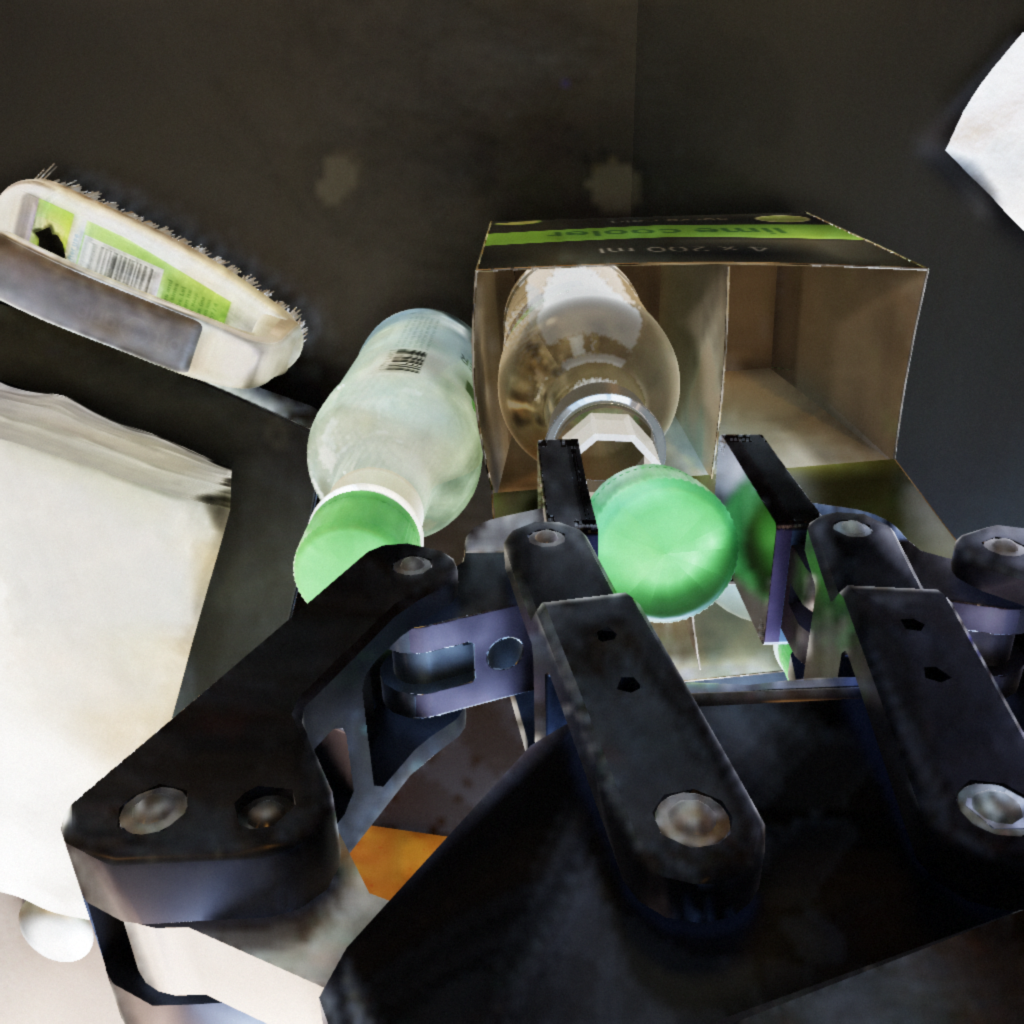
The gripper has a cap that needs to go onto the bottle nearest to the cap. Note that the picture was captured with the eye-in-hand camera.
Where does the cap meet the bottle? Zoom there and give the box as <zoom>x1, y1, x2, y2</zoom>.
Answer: <zoom>500, 410, 790, 700</zoom>
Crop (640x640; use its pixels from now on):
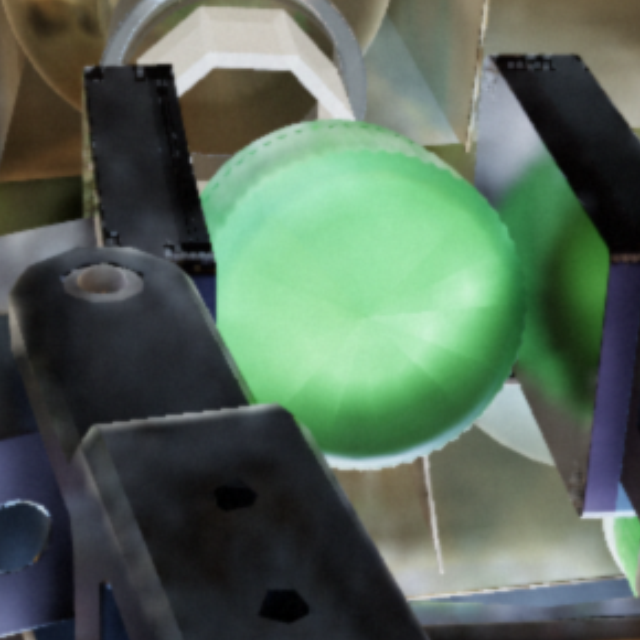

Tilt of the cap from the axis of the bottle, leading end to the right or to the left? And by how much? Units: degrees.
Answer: 5.1 degrees left

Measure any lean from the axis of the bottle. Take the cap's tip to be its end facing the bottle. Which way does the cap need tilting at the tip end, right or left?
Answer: Right

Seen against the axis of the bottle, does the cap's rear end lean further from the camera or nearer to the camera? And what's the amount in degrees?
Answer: 11.8 degrees nearer

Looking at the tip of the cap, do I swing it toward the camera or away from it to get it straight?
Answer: Toward

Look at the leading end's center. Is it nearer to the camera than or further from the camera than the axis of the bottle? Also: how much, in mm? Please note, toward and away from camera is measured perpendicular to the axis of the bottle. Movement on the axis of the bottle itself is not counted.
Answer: 5 mm further

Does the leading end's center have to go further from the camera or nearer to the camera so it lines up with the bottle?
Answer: nearer

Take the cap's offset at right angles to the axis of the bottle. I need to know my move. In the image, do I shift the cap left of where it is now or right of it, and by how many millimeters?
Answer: Left of it, 4 mm

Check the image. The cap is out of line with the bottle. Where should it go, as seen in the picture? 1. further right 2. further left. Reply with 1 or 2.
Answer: 2

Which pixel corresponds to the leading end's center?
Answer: (329, 270)

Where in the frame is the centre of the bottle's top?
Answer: (245, 154)

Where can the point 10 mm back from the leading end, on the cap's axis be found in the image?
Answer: (350, 296)

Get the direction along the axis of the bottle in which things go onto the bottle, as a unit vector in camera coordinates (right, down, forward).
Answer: [0.01, -0.40, 0.92]

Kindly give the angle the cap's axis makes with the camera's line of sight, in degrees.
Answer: 15.3

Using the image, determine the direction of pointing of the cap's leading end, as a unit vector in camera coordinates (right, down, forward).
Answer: [-0.02, -0.19, 0.98]

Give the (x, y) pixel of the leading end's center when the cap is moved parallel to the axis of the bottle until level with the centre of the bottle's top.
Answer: (306, 193)

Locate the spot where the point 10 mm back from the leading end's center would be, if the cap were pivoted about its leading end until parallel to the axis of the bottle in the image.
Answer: (345, 323)

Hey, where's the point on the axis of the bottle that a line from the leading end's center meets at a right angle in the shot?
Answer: (262, 228)
